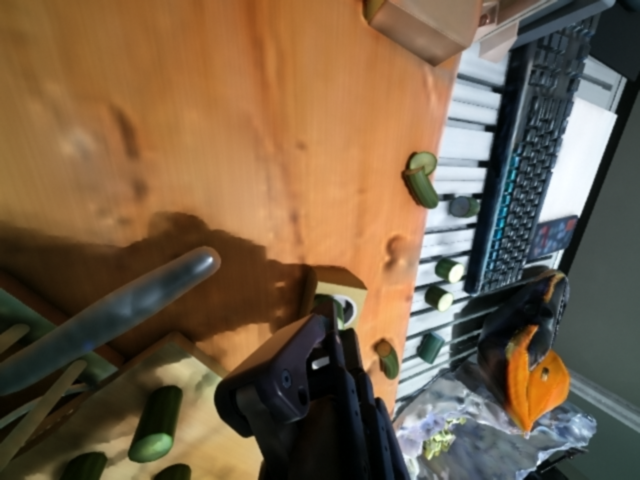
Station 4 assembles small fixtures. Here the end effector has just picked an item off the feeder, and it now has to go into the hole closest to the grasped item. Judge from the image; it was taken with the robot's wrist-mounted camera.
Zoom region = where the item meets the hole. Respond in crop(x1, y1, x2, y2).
crop(260, 250, 370, 360)
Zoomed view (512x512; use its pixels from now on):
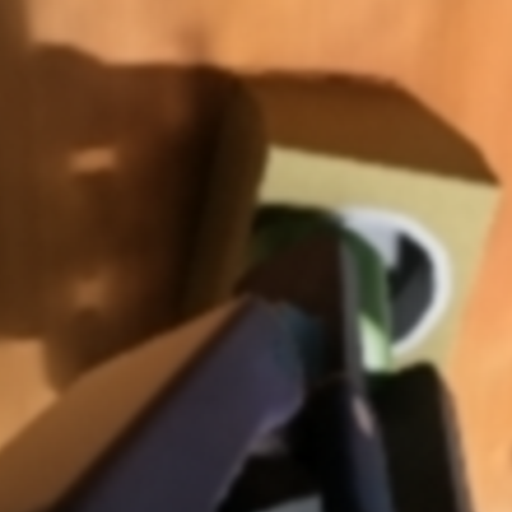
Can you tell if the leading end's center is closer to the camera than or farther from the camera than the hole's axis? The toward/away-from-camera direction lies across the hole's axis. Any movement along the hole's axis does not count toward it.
Closer
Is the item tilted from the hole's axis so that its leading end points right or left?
Right
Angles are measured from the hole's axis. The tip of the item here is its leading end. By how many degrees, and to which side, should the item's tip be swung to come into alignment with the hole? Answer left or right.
9 degrees, left
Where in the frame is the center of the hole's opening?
(358, 289)
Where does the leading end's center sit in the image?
(310, 281)
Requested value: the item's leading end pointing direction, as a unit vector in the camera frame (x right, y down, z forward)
[0.06, -0.32, 0.94]
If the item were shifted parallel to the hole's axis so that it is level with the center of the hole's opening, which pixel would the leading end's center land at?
(308, 270)
